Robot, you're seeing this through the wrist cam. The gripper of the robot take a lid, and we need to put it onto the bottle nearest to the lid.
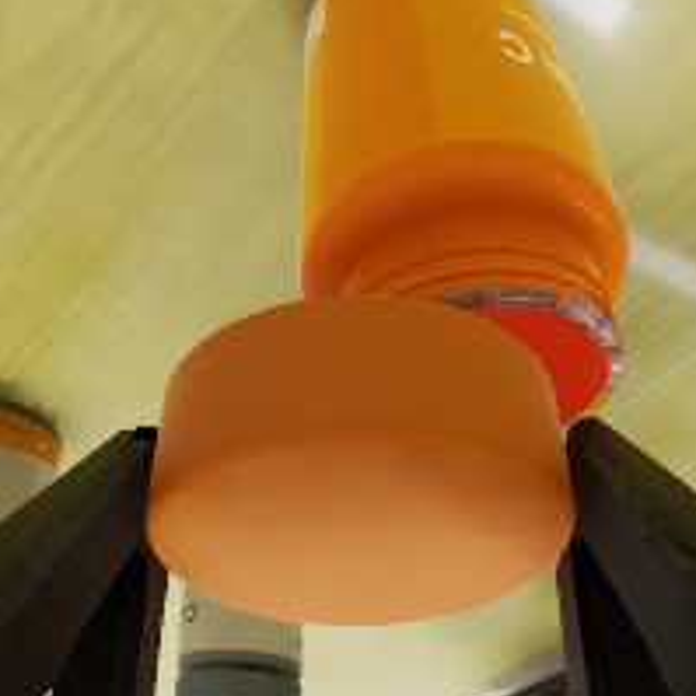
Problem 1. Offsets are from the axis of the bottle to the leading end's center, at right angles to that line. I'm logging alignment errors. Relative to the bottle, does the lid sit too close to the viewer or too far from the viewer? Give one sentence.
It sits too close to the viewer.

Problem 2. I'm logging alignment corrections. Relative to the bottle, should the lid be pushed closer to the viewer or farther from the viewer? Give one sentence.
It should be pushed farther from the viewer.

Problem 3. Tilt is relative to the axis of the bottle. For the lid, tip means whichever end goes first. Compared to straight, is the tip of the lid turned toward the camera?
No

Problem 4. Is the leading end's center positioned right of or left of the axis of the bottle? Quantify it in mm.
17 mm left

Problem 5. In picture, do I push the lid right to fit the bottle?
Yes

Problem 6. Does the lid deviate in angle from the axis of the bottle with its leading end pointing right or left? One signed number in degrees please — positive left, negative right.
0
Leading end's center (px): (359, 427)
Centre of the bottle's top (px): (484, 388)
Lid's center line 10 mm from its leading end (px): (360, 494)
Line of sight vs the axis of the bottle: 56°
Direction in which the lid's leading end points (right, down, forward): [0.01, -0.64, 0.77]
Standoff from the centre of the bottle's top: 7 mm
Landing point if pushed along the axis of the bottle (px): (357, 381)
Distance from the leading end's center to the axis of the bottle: 18 mm
